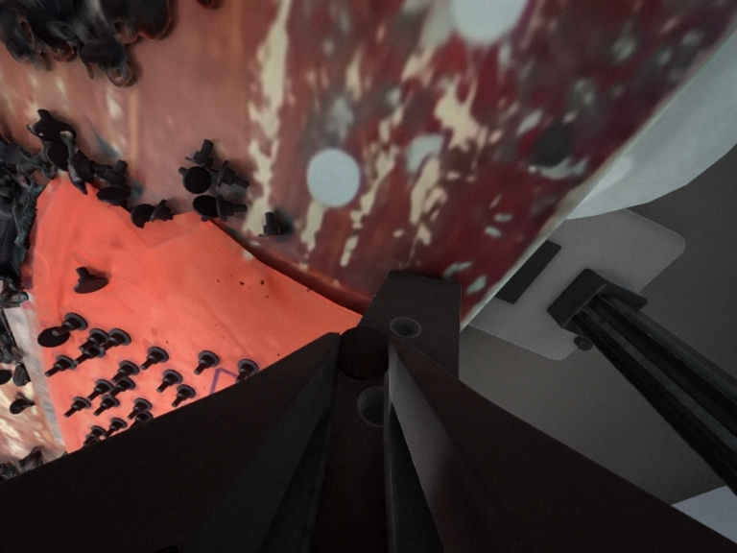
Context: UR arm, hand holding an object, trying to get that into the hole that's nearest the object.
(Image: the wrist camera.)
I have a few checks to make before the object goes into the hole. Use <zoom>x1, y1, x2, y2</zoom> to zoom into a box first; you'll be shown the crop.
<zoom>300, 300, 460, 460</zoom>
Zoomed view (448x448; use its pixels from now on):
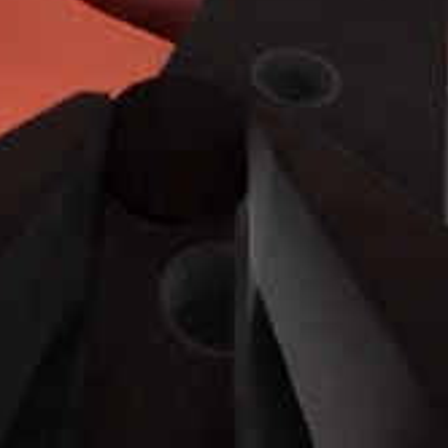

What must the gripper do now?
Tilt the object's back end 12° away from the camera, pivoting on its leading end. Move the object 5.8 mm right and 1.2 mm towards the camera. Then slide it straight in.

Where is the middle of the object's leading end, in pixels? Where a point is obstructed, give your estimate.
(170, 219)

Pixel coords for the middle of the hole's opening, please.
(222, 295)

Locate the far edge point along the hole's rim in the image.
(225, 246)

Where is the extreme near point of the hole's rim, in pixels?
(218, 350)

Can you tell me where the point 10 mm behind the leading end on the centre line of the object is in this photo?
(176, 159)

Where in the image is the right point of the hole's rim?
(280, 302)

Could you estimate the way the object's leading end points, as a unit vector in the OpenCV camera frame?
[-0.07, 0.77, 0.64]

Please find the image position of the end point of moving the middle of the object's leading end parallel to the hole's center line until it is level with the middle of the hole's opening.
(166, 276)
